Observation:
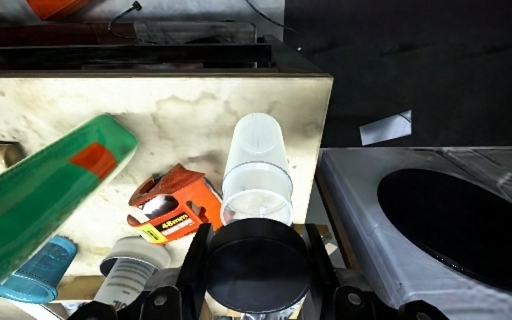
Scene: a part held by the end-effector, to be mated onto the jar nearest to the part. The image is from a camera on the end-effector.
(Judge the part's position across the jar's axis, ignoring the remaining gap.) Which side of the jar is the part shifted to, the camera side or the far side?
The far side, 9.5 mm.
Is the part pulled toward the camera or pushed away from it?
pushed
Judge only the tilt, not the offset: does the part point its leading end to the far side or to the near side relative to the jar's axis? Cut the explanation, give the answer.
far side
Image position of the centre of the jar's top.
[256, 216]
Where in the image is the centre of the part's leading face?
[257, 258]
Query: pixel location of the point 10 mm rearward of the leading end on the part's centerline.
[257, 275]
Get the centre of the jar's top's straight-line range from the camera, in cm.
11.7 cm
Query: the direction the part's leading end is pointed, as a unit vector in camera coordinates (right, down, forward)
[0.01, -0.38, 0.92]
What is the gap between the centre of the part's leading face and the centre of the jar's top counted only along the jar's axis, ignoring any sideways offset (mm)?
18.3
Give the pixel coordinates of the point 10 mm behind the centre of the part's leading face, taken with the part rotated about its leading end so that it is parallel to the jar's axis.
[257, 278]
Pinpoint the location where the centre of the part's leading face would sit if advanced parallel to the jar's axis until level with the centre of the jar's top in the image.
[257, 227]
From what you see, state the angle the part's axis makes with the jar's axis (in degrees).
11
